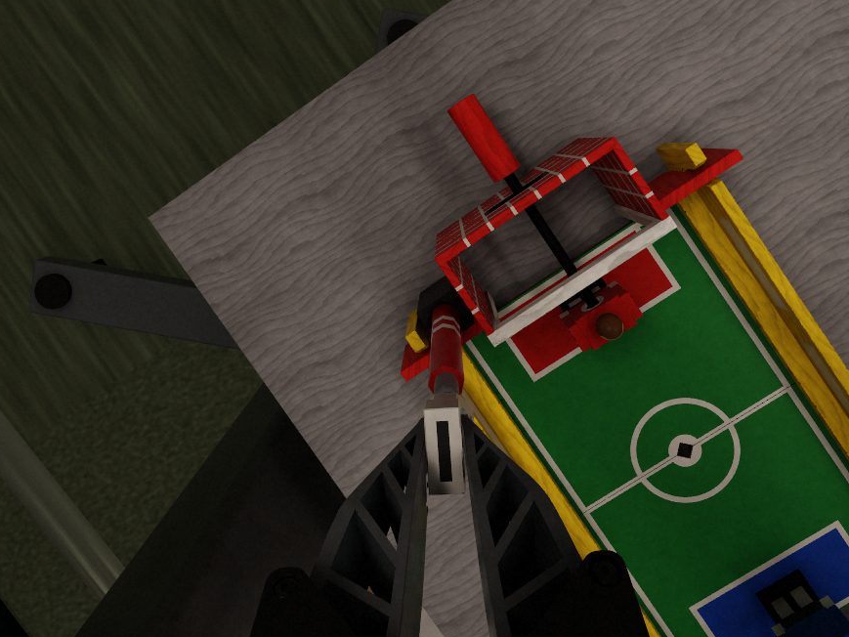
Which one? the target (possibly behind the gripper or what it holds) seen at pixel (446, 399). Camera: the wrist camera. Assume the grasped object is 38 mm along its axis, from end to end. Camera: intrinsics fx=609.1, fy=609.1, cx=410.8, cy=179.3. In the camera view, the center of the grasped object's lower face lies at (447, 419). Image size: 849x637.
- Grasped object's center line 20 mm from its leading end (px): (445, 434)
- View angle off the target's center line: 23.4°
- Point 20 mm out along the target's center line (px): (447, 427)
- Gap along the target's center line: 13.6 mm
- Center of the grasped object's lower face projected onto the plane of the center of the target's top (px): (447, 401)
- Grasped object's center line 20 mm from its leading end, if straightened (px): (448, 453)

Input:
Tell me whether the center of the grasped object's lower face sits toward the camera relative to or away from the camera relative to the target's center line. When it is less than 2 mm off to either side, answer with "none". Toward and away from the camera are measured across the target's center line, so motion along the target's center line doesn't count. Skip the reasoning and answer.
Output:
none

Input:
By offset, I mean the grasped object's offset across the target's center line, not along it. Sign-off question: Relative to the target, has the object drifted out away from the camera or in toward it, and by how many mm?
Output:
Out away from the camera, 0.7 mm

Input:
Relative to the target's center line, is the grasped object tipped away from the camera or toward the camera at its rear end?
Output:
Toward

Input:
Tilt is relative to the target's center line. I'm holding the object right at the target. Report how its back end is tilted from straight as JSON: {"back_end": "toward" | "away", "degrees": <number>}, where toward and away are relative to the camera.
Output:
{"back_end": "toward", "degrees": 14.3}

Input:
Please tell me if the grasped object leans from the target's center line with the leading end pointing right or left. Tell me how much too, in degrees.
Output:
1.5° right
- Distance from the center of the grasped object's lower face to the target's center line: 0.7 mm
